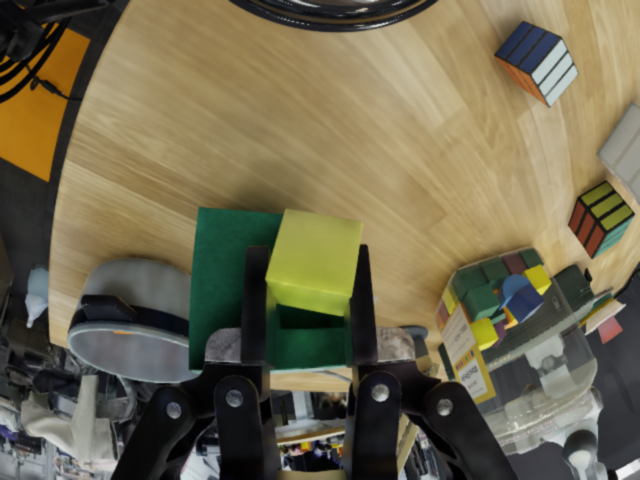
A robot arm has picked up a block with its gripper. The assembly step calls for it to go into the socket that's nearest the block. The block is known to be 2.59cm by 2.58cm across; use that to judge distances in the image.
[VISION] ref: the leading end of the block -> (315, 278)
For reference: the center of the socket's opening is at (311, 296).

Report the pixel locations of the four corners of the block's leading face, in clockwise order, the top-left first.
(290, 243), (353, 255), (343, 317), (275, 303)
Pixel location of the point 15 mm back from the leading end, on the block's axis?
(316, 263)
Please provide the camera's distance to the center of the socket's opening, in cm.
12.0 cm
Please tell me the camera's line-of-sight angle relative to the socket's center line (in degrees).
24.8 degrees
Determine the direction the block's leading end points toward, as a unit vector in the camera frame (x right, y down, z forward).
[-0.02, 0.46, 0.89]
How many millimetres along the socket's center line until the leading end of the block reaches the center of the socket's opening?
7.5 mm
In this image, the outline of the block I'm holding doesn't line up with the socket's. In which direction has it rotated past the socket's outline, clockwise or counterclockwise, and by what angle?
Clockwise, 16.7°.
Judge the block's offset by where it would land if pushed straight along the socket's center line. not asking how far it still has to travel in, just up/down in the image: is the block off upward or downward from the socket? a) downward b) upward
b
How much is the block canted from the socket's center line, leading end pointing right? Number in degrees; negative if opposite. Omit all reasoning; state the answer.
18.0
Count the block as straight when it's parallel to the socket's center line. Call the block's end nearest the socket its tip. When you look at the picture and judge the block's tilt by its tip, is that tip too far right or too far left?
The tip is too far right.
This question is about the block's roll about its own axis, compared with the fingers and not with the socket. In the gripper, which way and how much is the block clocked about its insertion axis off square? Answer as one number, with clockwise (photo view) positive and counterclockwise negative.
12.3°
